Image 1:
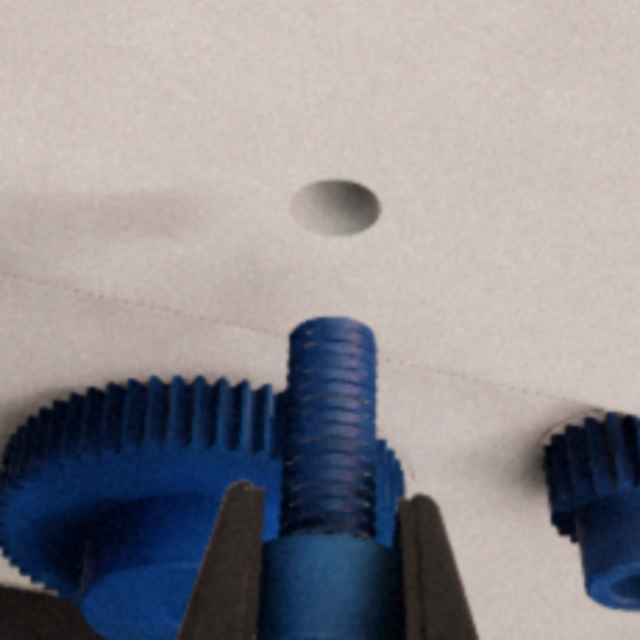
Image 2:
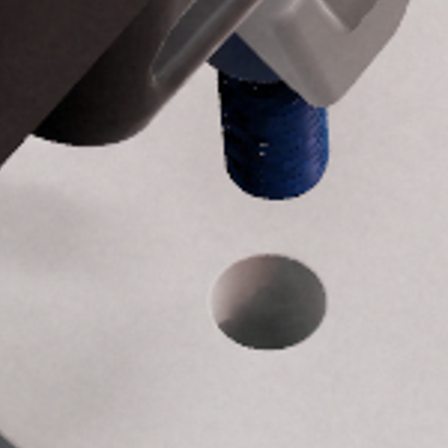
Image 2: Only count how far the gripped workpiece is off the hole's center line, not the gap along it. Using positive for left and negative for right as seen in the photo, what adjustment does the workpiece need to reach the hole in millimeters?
+0.7 mm

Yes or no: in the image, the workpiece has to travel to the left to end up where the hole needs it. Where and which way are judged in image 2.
Yes

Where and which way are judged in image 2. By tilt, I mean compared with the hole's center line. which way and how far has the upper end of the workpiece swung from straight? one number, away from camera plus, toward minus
-3°

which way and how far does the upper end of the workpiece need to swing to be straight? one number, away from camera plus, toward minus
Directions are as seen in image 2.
+3°

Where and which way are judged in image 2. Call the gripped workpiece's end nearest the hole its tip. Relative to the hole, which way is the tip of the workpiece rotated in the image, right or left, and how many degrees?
Right, 3 degrees

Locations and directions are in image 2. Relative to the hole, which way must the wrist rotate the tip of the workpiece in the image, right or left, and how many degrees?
Left, 3 degrees

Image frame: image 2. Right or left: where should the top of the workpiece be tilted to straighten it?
right

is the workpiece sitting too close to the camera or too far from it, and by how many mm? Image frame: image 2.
too far from the camera, 1.7 mm
